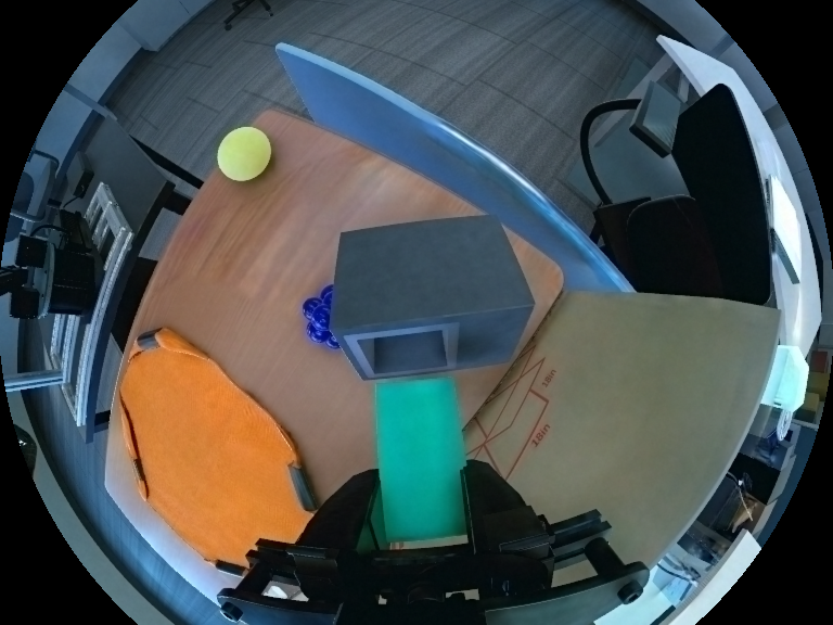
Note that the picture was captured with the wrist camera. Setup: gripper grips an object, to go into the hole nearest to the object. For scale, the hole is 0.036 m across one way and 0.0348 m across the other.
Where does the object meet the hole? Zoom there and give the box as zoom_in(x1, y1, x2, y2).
zoom_in(240, 230, 550, 540)
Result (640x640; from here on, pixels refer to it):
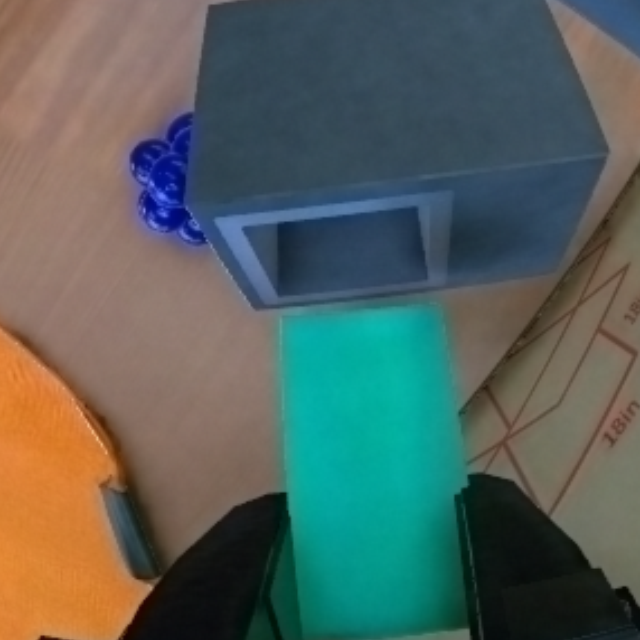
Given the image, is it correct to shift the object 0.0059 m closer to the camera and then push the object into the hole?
Not yet. Swing the object's back end 3° farther from the camera, pivoting on its leading end. Roll it 5° counterclockwise, as seen from its back end. Then make that move, and guide it straight in.
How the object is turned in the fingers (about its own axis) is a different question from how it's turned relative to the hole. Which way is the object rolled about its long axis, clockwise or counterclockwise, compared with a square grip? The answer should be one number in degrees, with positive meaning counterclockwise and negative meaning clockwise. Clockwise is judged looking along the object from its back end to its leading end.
-8
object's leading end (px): (360, 336)
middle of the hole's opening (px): (344, 257)
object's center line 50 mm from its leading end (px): (385, 579)
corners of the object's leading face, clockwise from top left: (280, 313), (440, 301), (426, 353), (295, 364)
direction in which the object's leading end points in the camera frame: [-0.09, -0.79, 0.61]
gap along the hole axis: 0.0160 m
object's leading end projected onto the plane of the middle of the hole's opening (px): (354, 268)
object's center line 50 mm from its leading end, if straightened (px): (384, 579)
